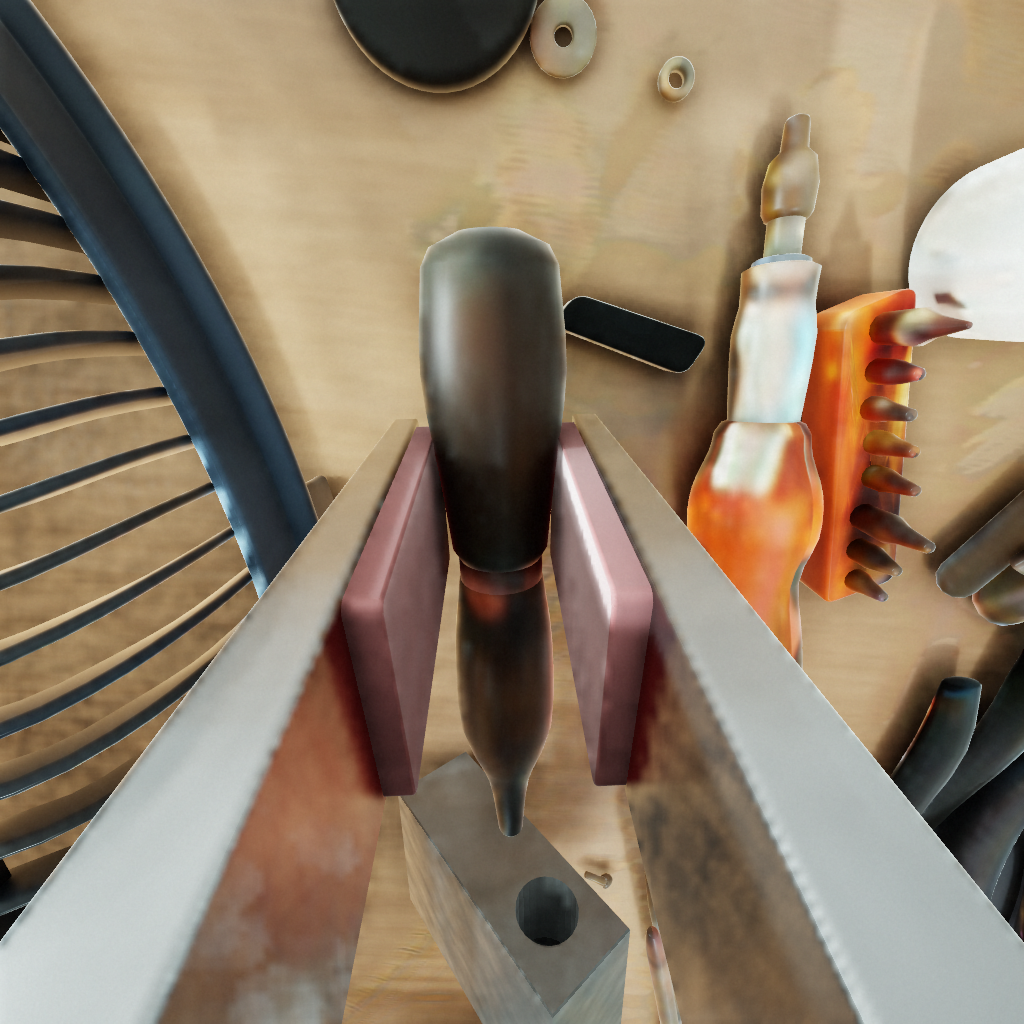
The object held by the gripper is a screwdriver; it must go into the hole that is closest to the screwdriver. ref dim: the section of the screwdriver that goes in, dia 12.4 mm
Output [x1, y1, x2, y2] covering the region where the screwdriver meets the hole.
[140, 484, 680, 1024]
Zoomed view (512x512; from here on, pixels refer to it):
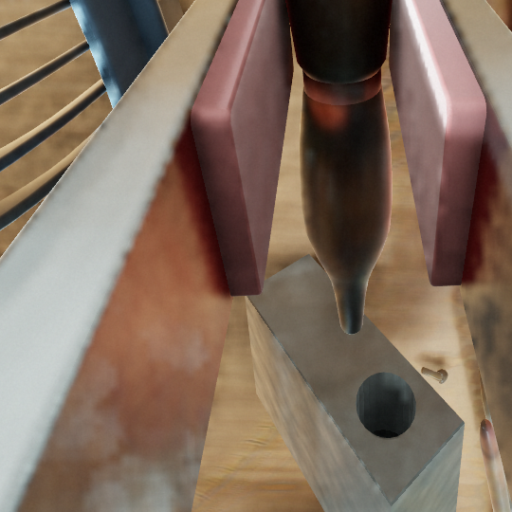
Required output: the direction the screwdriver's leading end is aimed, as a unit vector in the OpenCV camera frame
[0.02, 0.93, 0.36]
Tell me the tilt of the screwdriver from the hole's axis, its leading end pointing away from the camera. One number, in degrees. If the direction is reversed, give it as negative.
2
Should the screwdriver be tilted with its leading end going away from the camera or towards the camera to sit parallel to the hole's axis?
towards
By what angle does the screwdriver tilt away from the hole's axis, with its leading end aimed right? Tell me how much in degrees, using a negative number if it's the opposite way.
1
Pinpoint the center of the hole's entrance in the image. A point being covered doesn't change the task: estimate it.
[385, 403]
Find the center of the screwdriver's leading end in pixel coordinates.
[351, 326]
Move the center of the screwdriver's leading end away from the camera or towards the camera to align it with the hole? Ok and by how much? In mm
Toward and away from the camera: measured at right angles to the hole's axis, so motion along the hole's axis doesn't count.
3.3 mm away
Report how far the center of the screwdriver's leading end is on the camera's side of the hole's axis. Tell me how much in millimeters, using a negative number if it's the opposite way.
3.3
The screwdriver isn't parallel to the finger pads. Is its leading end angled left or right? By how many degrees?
0 degrees
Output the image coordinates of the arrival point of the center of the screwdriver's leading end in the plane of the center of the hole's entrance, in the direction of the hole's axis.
[353, 418]
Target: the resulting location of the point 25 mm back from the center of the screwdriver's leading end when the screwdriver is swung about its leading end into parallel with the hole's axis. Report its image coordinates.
[349, 231]
